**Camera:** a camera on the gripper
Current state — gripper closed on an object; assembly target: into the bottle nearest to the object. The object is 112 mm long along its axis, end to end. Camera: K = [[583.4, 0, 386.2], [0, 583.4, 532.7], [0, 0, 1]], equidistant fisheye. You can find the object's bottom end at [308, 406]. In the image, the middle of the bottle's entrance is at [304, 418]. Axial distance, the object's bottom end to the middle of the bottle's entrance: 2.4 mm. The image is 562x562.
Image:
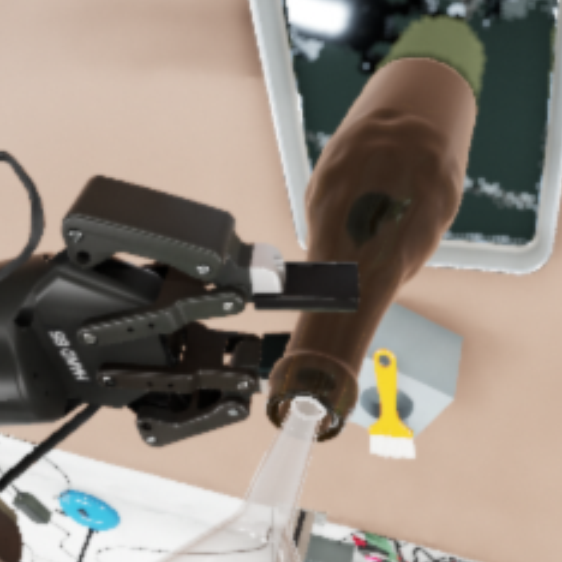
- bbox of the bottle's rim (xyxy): [276, 399, 331, 435]
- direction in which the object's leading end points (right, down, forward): [0.24, -0.87, 0.43]
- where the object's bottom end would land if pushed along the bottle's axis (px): [310, 401]
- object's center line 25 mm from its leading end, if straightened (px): [288, 468]
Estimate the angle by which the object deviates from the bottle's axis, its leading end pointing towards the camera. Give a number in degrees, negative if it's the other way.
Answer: 2
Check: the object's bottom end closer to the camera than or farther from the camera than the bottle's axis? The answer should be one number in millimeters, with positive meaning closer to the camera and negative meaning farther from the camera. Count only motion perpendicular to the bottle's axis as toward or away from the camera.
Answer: 10.4
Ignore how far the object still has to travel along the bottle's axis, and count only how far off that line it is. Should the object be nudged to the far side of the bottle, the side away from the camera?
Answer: Yes
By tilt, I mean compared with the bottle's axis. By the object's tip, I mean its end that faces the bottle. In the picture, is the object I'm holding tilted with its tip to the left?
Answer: No
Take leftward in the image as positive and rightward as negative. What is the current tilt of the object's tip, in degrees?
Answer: -3°
